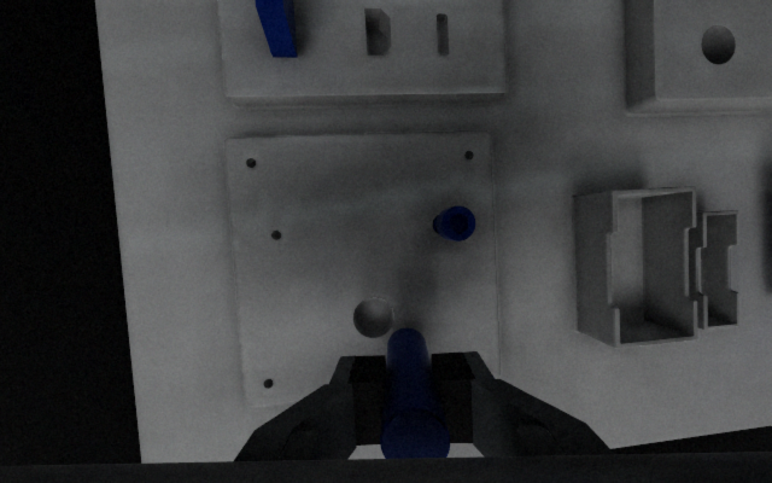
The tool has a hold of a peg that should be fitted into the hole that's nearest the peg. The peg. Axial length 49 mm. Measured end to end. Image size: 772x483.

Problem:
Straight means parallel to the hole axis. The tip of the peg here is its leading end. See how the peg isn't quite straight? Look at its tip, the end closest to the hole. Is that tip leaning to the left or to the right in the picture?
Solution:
Right
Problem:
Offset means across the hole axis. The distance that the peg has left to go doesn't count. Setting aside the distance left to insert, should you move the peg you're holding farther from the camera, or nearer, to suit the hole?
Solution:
Nearer
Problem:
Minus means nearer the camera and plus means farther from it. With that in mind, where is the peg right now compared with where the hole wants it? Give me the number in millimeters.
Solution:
+14.4 mm
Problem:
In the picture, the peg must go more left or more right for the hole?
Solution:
More left
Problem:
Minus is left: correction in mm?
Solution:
-10.1 mm
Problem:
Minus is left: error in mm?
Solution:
10.1 mm
